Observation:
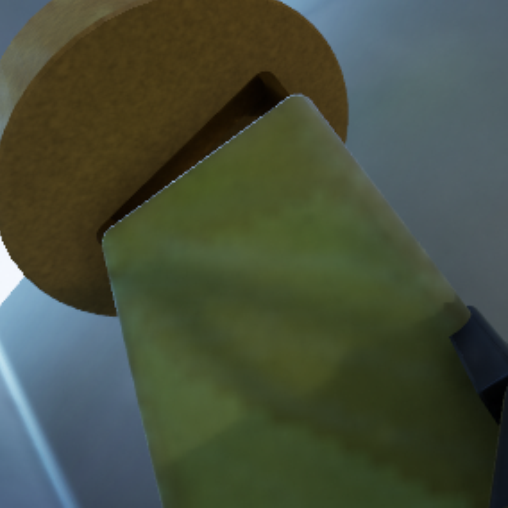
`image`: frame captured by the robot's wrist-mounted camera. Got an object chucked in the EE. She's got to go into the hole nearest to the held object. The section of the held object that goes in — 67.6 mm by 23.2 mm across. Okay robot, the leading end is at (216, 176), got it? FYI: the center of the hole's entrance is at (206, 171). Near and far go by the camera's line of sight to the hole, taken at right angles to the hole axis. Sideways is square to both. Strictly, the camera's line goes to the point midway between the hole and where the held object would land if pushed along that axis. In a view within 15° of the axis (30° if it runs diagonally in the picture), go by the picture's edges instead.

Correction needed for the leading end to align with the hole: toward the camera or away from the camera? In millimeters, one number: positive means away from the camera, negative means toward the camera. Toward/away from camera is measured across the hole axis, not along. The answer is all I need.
+5
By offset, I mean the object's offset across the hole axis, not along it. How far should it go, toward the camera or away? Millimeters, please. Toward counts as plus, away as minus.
-5 mm
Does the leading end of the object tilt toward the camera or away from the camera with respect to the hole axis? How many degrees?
toward, 10°
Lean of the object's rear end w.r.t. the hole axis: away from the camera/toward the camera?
away
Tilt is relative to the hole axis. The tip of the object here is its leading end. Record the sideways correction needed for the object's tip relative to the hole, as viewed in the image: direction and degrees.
Left, 11°
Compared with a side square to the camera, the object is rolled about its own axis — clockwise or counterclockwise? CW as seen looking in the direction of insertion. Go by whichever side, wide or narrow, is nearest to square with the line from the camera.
counterclockwise
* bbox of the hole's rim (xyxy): [88, 64, 305, 272]
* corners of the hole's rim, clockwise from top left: (88, 238), (266, 64), (305, 115), (149, 272)
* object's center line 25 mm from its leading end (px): (250, 246)
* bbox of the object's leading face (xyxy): [98, 86, 323, 254]
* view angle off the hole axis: 39°
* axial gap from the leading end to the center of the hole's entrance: 10 mm
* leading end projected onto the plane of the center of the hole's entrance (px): (202, 159)
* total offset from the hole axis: 5 mm
